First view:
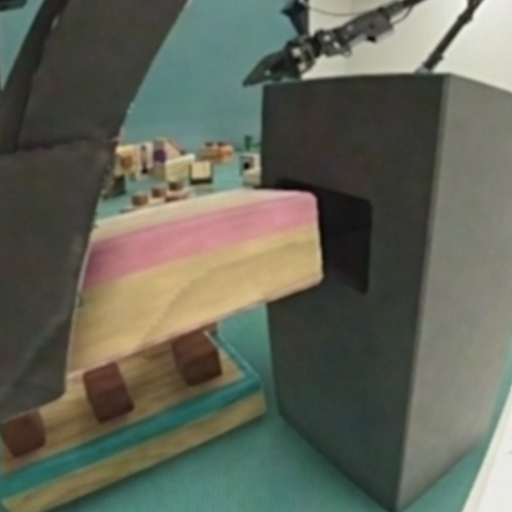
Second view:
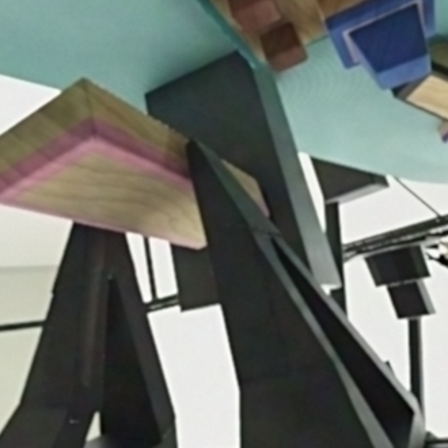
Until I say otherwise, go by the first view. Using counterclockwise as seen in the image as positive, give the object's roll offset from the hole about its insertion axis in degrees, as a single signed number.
7
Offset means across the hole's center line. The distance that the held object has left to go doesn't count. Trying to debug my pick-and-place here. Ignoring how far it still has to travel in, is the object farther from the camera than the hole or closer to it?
Farther
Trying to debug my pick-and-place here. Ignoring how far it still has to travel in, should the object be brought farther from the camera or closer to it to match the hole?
Closer
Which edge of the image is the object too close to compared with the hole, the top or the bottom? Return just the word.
top
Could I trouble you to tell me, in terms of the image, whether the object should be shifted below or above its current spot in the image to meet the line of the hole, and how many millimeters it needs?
Below, 1.6 mm
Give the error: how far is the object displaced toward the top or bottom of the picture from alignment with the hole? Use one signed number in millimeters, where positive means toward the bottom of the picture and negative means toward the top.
-1.6 mm
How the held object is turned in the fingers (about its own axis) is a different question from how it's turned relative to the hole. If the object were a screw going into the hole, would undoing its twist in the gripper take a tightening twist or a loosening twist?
It would take a tightening twist of 7 degrees.
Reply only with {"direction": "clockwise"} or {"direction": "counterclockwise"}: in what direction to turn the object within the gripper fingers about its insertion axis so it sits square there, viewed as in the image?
{"direction": "clockwise"}
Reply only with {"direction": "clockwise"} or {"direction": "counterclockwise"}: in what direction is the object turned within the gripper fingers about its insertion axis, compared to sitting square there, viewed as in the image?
{"direction": "counterclockwise"}
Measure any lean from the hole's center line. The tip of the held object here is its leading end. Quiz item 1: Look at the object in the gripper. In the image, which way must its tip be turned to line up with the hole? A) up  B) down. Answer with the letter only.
B
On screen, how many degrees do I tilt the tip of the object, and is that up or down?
2°, down
